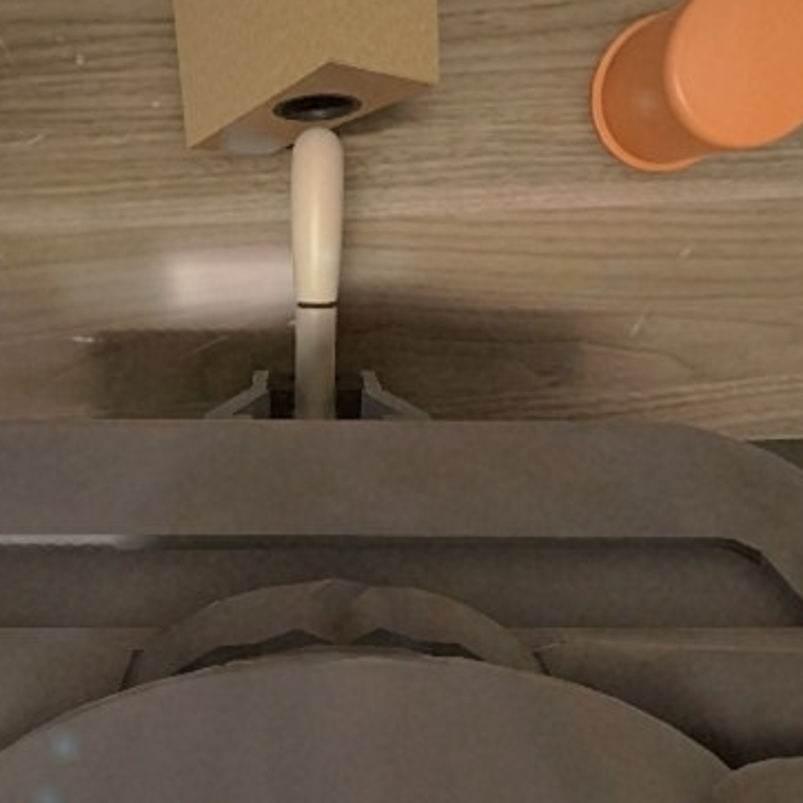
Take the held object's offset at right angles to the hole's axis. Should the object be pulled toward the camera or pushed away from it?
pulled
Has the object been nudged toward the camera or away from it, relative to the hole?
Away from it
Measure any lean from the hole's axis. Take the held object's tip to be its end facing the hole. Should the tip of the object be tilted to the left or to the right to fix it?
The tip should be tilted to the left.
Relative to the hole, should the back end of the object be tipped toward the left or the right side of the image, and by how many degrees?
Toward the right side, 4 degrees
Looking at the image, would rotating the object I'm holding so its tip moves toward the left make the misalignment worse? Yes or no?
No
